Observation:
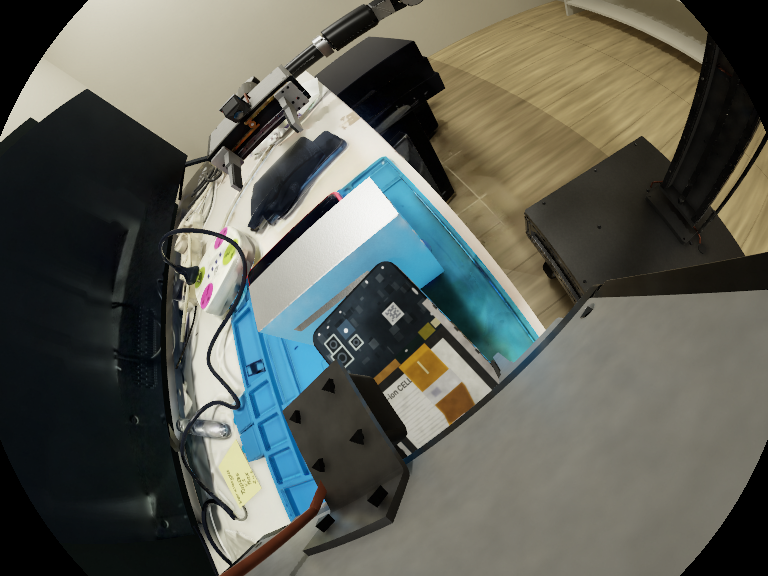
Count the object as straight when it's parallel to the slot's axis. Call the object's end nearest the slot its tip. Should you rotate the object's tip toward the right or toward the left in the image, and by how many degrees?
Toward the right, 15°
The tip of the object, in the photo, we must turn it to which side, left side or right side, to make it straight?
right
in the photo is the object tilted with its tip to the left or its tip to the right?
left
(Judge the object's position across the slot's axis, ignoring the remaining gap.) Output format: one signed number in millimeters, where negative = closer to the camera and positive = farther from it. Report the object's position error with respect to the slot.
-25.1
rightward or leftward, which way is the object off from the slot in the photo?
rightward
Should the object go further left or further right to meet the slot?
left
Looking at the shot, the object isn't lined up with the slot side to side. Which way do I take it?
Left
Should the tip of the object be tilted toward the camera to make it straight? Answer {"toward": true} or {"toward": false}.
{"toward": false}
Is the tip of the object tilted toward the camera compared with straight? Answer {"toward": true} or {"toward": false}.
{"toward": true}
